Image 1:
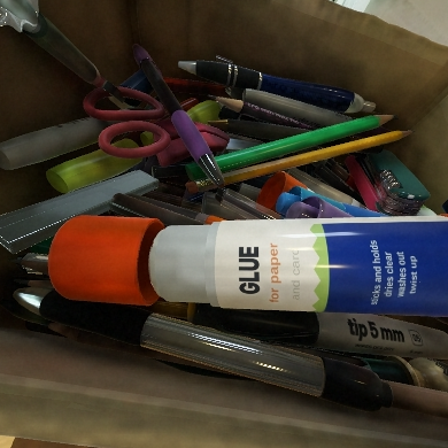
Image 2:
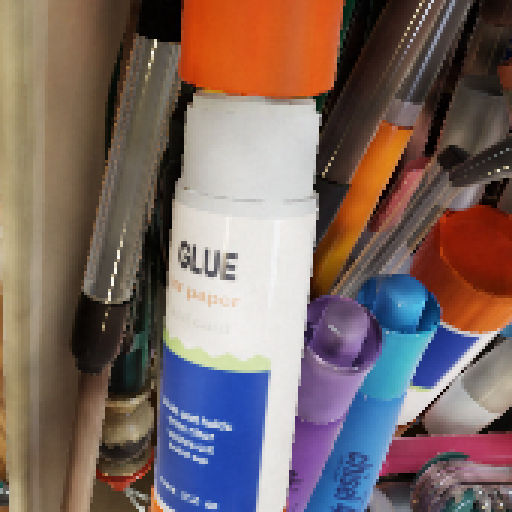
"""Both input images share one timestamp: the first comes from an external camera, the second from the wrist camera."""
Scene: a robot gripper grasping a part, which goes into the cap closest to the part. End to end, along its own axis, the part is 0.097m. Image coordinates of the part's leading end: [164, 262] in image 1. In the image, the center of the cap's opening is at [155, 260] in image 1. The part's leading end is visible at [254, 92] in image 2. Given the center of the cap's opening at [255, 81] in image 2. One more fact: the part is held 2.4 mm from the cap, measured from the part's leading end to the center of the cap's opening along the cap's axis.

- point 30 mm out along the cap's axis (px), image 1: [248, 264]
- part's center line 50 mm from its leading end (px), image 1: [325, 259]
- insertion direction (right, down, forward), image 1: [-1.00, -0.03, 0.07]
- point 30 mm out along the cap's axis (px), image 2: [242, 238]
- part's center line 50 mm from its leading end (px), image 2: [234, 356]
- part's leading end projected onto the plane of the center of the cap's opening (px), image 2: [255, 79]
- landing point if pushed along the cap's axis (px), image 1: [157, 262]
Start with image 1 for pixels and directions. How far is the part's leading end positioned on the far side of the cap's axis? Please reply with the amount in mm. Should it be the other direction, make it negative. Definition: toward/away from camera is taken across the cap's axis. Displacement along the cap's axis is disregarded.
1.4
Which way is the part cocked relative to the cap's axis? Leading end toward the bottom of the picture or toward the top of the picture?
down
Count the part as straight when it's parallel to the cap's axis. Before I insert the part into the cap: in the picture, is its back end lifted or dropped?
Lifted
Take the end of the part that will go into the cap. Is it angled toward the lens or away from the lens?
Away from the lens
